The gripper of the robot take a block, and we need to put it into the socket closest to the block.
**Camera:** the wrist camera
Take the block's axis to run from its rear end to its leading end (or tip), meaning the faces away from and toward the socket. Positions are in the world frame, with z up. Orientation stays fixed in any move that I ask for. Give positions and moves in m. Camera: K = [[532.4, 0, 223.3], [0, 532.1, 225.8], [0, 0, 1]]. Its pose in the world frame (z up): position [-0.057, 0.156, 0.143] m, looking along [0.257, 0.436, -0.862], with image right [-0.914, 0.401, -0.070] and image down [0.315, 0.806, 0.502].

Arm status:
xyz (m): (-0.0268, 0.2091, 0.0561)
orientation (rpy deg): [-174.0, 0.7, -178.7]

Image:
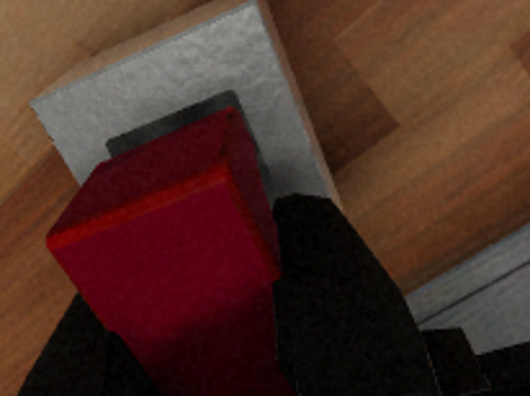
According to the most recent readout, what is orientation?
[-174.0, 0.7, -178.7]
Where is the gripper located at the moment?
(-0.0268, 0.2091, 0.0561)
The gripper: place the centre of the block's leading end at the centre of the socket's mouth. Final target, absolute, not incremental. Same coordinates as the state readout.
(-0.0238, 0.2104, 0.0420)
